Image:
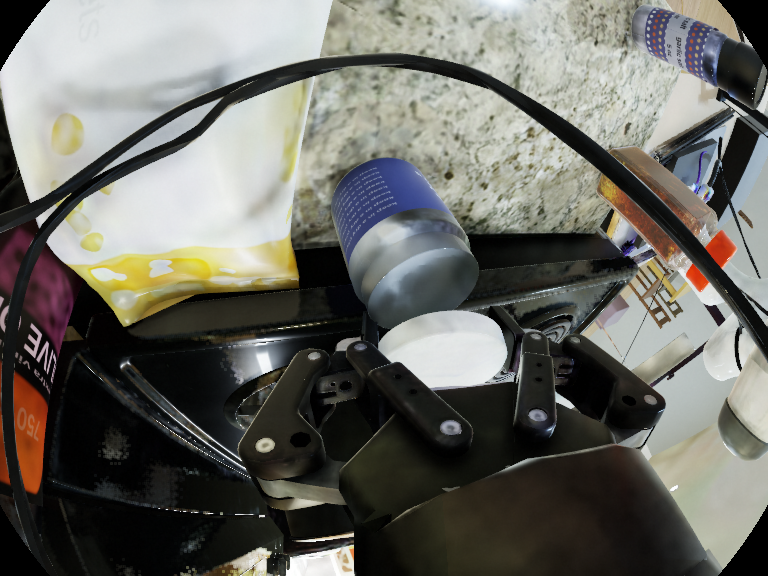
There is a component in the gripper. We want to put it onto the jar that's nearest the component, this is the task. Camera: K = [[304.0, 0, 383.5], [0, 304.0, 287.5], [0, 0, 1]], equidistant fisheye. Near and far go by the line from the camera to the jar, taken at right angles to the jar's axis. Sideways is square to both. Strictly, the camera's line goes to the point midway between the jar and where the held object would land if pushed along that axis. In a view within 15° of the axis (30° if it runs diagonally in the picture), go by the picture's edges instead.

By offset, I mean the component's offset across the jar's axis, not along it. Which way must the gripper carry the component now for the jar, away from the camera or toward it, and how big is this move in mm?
Toward the camera, 22 mm.
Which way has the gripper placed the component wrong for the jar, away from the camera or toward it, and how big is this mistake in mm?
Away from the camera, 22 mm.
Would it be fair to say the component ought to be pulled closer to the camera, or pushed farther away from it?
pulled
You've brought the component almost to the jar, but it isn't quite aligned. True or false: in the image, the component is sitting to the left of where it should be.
True
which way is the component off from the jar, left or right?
left
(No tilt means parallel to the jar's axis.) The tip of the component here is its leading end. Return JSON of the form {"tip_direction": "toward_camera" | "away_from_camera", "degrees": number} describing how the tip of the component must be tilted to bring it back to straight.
{"tip_direction": "toward_camera", "degrees": 10.6}
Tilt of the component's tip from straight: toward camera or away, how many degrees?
Away, 10.6°
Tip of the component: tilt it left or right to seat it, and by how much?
Left by 11.8°
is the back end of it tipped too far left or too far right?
left
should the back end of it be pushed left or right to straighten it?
right
